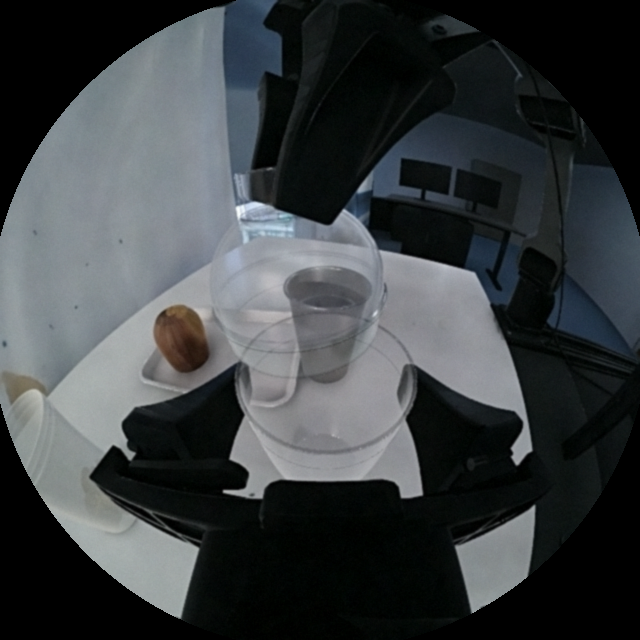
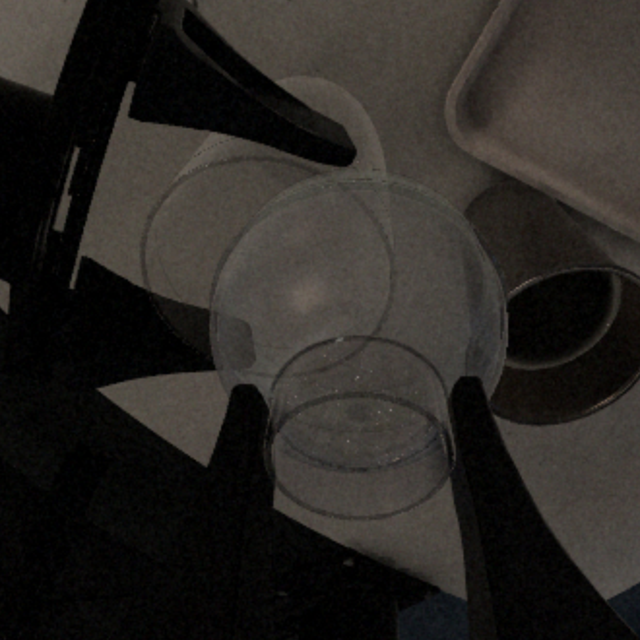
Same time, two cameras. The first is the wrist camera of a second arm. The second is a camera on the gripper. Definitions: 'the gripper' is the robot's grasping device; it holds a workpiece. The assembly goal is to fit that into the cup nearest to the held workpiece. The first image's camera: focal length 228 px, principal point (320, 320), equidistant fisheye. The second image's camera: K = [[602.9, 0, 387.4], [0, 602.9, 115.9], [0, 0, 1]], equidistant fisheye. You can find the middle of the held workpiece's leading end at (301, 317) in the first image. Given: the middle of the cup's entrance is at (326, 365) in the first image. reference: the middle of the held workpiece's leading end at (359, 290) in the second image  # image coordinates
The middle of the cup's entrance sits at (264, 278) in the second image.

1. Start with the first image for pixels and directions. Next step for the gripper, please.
Swing the workpiece's rear end 4 degrees right, pivoting on its leading end. Shift the workpiece 11.8 mm right and 28.6 mm to the near side. Then guide it straight in.
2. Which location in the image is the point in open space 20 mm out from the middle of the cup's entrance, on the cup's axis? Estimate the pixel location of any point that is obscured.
(327, 332)
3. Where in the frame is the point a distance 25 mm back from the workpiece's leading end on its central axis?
(296, 276)
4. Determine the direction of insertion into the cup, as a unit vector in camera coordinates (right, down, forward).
[0.00, 0.79, 0.61]
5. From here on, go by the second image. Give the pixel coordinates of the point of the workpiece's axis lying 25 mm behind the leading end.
(359, 333)
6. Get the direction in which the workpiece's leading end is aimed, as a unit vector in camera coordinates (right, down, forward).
[-0.04, -0.21, 0.98]
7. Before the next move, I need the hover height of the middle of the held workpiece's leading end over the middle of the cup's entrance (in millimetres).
6.7
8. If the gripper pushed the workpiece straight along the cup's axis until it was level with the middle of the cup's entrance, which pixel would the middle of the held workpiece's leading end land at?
(359, 279)
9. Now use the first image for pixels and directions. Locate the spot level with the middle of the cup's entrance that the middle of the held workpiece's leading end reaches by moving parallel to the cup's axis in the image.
(302, 327)
